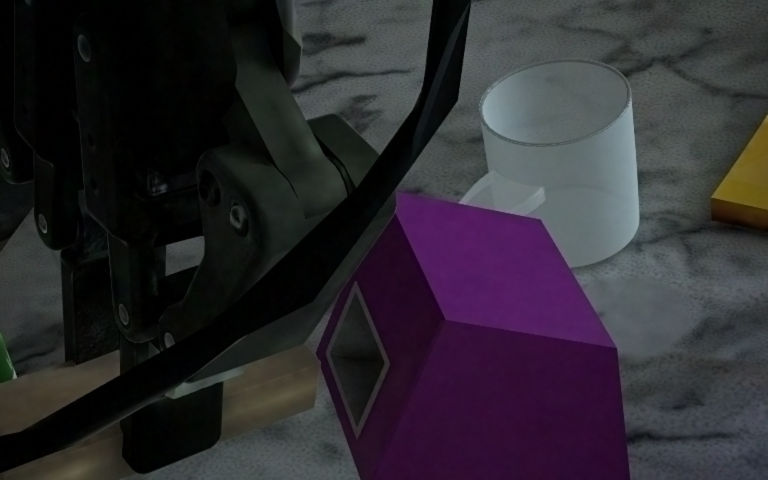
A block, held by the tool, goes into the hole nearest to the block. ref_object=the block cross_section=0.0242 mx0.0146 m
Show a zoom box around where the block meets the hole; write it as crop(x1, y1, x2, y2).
crop(180, 200, 460, 480)
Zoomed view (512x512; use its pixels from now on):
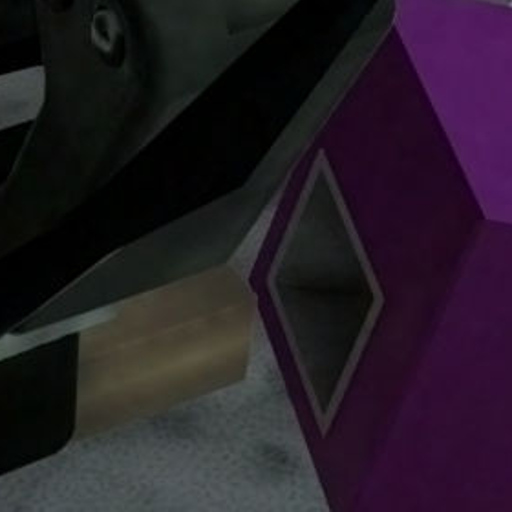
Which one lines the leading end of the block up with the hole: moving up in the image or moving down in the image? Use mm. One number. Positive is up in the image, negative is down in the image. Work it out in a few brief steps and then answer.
Leading end at [203, 276], hole at [322, 289]
Gap along the axis ≈ 16.3 mm
Pushed straight in, it lands at [323, 294]
Its miss has a component of 4.6 px down in the image
Scale that way ≈ 7.93 px/mm
Offset = 4.6 / 7.93 = 0.6 mm
=> 0.6
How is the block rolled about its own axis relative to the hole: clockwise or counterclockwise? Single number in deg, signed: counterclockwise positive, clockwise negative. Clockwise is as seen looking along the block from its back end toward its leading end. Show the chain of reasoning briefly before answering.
Across its leading end, its midline runs from [155, 215] to [253, 339]
Matched to the hole, that would run from [154, 222] to [254, 332]
So it's rolled about 5° clockwise
=> -5
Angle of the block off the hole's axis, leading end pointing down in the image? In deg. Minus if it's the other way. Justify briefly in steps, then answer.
Leading end at [203, 276]
10 mm back along its center line: [133, 300]
If it were straight, that would be at [128, 264]
The difference has a component of 34.5 px down in the image
At about 8.15 px/mm, that's 34.5 / 8.15 = 4.2 mm
Its back end leans asin(4.2 / 10) = 25° that way, so its leading end points up in the image
=> -25
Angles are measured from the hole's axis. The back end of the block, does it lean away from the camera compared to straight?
No
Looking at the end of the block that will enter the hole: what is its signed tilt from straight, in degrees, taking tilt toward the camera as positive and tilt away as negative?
-7°
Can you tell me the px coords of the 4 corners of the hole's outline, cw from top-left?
[321, 166], [374, 298], [323, 416], [273, 281]
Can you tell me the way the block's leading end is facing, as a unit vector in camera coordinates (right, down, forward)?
[0.83, -0.27, 0.48]
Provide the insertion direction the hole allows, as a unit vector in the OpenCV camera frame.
[0.91, 0.17, 0.39]
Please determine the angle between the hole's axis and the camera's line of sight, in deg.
68°
